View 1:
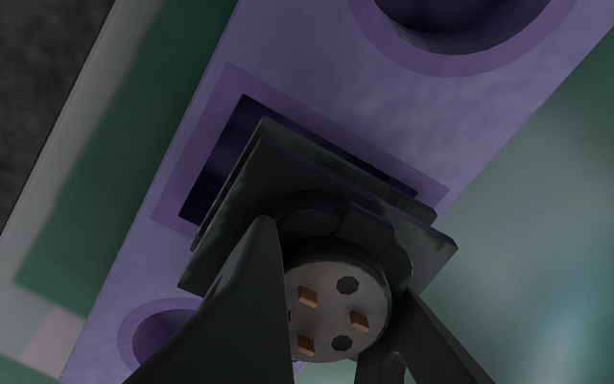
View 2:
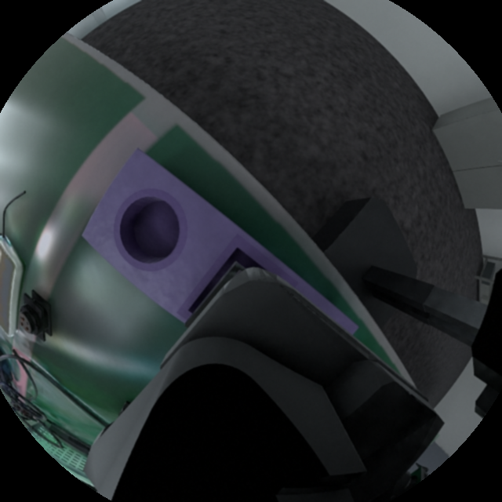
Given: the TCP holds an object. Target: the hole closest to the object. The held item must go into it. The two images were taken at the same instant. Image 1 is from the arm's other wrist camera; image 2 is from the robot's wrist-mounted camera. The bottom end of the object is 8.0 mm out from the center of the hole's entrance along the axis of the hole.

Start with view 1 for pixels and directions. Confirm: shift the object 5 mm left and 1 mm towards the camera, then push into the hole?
No. Tilt the object's tail end 5.0° left and 5.6° away from the camera, pivoting on its leading end. Then make that move, and push it straight in.
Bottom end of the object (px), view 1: (312,225)
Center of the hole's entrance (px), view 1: (294,204)
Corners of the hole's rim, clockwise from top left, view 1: (242,92), (419,192), (335,291), (177,215)
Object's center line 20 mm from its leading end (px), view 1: (317,269)
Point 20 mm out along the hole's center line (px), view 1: (289,248)
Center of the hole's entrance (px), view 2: (237,299)
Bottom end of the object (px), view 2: (234,311)
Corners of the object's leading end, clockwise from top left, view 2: (235,260), (284,297), (234,349), (184,322)
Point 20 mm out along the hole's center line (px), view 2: (240,312)
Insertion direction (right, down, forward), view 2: [-0.13, -0.13, 0.98]
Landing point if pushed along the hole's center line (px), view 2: (234,306)
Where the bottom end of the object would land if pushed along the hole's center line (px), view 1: (313,209)
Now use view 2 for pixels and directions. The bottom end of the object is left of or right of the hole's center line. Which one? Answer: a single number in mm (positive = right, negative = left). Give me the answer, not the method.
-3
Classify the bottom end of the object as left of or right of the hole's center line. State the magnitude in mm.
3 mm left
